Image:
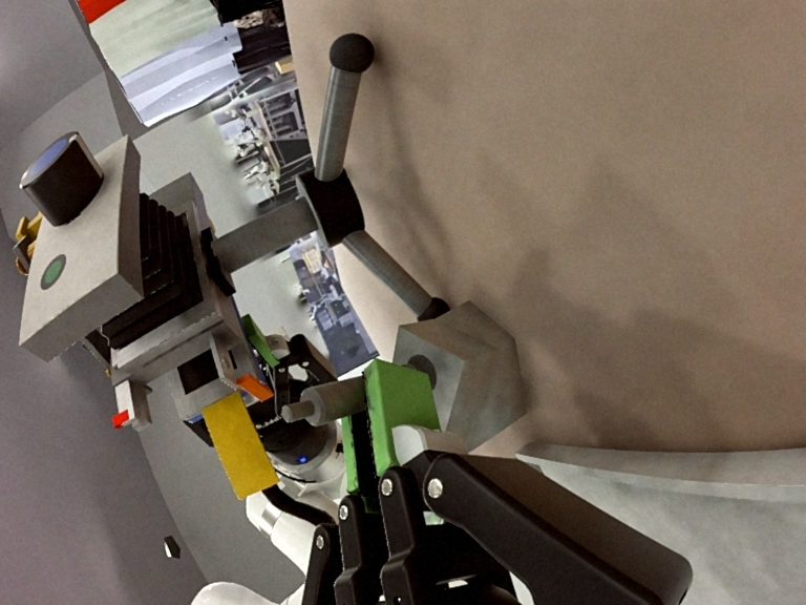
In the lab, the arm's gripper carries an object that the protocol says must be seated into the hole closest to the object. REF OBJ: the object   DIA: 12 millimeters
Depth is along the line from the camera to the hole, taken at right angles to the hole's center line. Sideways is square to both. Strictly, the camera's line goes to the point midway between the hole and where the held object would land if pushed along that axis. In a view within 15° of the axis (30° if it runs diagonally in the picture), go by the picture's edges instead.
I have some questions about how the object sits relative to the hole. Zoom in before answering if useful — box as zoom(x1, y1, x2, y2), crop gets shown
zoom(370, 330, 480, 440)
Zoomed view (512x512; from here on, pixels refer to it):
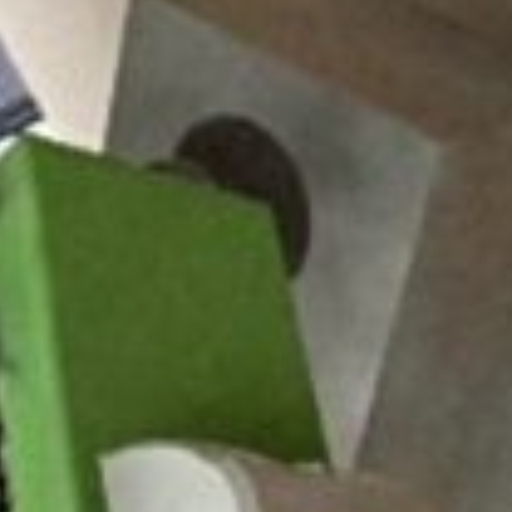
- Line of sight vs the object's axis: 36°

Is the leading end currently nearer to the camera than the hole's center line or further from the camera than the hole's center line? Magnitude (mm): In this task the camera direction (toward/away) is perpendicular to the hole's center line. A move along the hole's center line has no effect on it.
Nearer, 2.8 mm
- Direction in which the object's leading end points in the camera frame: [0.60, -0.02, 0.80]
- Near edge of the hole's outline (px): (304, 185)
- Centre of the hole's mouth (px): (237, 207)
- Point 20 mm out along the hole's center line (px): (76, 259)
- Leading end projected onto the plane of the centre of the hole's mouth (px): (257, 200)

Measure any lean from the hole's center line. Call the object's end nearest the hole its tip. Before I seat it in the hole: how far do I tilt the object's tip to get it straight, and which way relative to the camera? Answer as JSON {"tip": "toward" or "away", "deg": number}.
{"tip": "toward", "deg": 9}

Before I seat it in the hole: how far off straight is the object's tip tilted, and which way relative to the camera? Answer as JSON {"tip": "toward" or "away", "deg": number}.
{"tip": "away", "deg": 9}
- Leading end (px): (244, 205)
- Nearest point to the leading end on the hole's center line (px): (223, 212)
